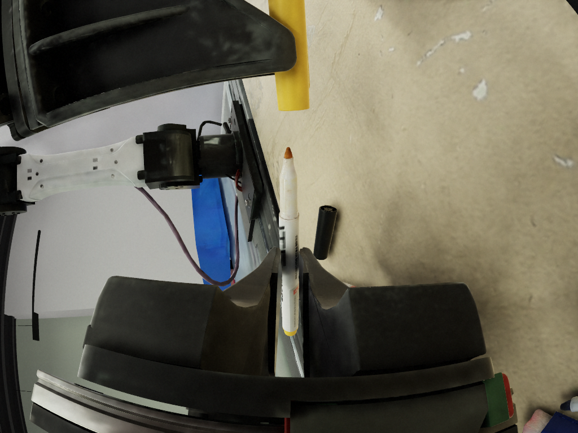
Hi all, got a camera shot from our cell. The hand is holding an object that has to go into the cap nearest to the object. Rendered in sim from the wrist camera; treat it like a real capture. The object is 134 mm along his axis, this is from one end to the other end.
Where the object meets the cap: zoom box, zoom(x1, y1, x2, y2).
zoom(180, 50, 350, 220)
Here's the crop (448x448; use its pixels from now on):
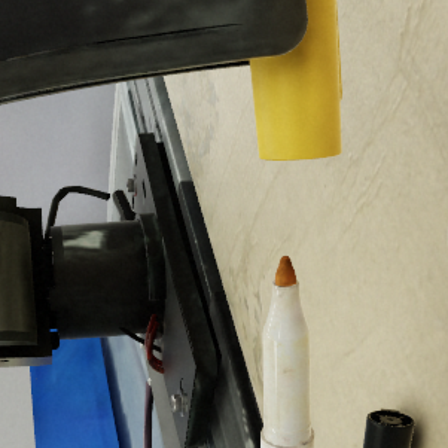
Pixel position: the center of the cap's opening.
[300, 155]
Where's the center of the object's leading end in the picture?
[285, 256]
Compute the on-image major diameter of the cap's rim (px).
71
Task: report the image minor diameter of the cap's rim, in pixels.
8
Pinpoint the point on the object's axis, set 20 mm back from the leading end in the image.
[286, 366]
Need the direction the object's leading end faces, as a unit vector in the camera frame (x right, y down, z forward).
[-0.01, -0.83, -0.55]
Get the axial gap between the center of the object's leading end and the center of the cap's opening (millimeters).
17.9
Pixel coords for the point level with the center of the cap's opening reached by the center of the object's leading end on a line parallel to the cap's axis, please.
[277, 145]
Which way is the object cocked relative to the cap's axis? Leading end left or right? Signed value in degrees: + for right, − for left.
4
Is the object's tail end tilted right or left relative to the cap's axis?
Left
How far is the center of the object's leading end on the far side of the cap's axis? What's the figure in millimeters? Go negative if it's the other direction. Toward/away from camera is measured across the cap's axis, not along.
17.4
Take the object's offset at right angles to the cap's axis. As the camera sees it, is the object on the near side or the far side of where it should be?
the far side
